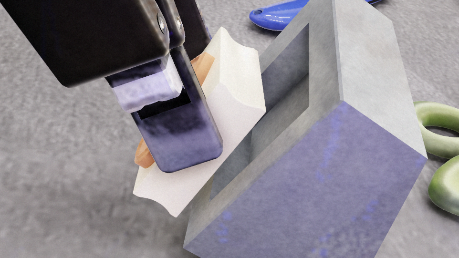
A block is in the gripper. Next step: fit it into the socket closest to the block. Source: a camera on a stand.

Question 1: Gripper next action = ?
Twist the block 11 degrees clockwise, as seen from its tail end. Move the block 14 mm toward the top of the picture and 11 mm nearer to the camera. Then slide it straight in.

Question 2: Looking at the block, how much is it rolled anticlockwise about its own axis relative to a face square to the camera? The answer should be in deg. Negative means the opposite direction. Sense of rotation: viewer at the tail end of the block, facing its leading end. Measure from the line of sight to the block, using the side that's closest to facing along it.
-25
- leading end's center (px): (219, 129)
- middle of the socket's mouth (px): (260, 109)
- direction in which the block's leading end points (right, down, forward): [0.81, 0.51, 0.27]
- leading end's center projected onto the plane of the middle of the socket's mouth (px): (231, 137)
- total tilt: 0 degrees
